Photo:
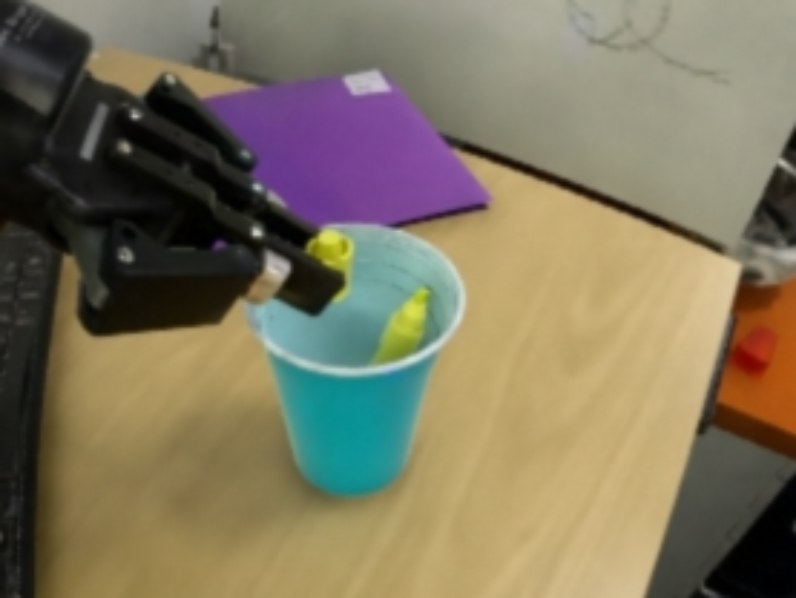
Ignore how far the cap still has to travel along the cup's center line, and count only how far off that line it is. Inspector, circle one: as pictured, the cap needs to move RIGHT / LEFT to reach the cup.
Right
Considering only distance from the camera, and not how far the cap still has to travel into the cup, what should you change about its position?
Move it farther from the camera
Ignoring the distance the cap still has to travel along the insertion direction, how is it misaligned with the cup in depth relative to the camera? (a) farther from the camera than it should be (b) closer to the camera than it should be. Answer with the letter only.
b
